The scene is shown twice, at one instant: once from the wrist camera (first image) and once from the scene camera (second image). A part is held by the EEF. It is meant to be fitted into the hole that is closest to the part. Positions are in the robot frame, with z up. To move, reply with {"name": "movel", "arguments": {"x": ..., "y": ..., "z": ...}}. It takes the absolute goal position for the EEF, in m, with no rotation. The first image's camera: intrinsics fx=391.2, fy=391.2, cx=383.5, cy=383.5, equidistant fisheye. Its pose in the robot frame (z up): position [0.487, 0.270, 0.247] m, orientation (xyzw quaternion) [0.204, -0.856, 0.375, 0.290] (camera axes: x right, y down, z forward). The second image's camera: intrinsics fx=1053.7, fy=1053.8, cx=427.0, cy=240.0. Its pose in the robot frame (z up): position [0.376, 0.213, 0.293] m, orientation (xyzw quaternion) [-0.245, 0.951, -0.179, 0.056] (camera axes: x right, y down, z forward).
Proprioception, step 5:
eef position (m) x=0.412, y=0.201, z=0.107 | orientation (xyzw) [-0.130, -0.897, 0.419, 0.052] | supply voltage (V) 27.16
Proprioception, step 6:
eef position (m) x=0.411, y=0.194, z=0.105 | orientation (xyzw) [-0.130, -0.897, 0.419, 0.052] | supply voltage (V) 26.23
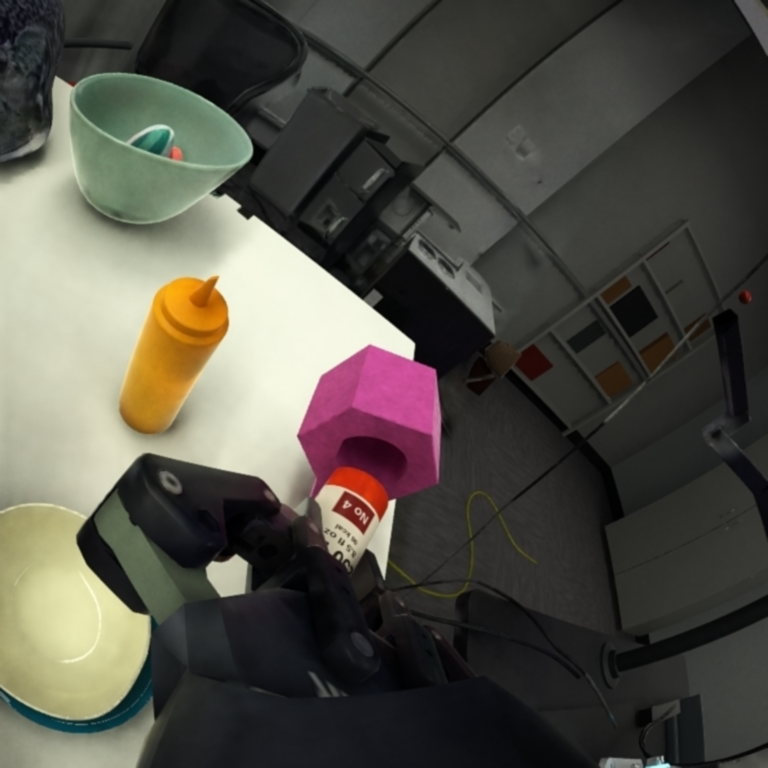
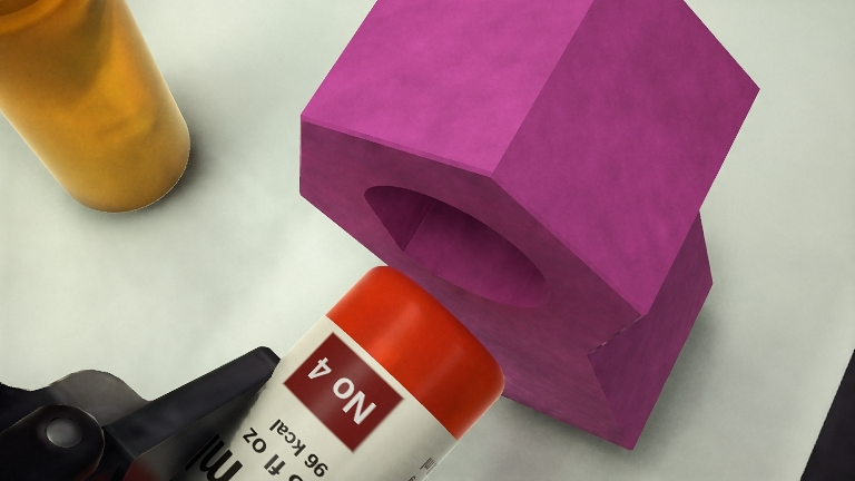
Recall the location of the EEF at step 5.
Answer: x=0.412, y=0.201, z=0.107
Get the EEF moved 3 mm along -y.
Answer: {"name": "movel", "arguments": {"x": 0.411, "y": 0.191, "z": 0.105}}
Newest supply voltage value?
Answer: 26.23 V
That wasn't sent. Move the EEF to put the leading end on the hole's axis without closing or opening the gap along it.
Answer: {"name": "movel", "arguments": {"x": 0.415, "y": 0.194, "z": 0.114}}
